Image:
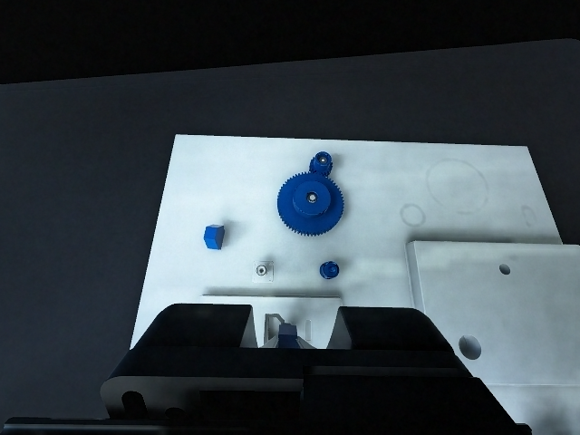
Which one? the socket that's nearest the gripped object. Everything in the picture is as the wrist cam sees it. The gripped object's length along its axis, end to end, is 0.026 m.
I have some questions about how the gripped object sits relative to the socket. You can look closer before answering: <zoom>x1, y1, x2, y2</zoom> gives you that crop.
<zoom>250, 280, 350, 380</zoom>
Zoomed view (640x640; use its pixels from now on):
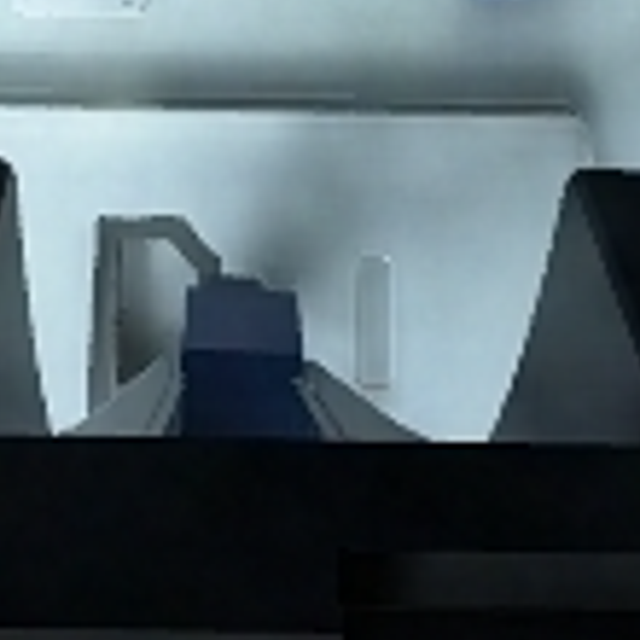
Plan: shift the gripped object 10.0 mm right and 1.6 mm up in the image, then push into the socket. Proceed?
Not yet. That move goes the wrong way. Tilt the gripped object's rear end 10° up in the image, pivoting on its leading end. Move the gripped object 10.0 mm left and 1.6 mm up in the image. Then slide it straight in.
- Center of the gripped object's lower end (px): [235, 351]
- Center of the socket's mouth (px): [152, 321]
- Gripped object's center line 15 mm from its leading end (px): [236, 411]
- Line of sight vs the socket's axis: 10°
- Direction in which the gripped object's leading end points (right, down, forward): [-0.02, 0.12, 0.99]
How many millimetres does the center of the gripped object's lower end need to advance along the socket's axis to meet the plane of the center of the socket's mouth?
Unclear from nearly end-on: probably 0 to 17 mm. A look from the side would settle it.
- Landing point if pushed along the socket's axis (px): [234, 335]
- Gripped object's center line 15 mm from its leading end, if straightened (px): [237, 382]
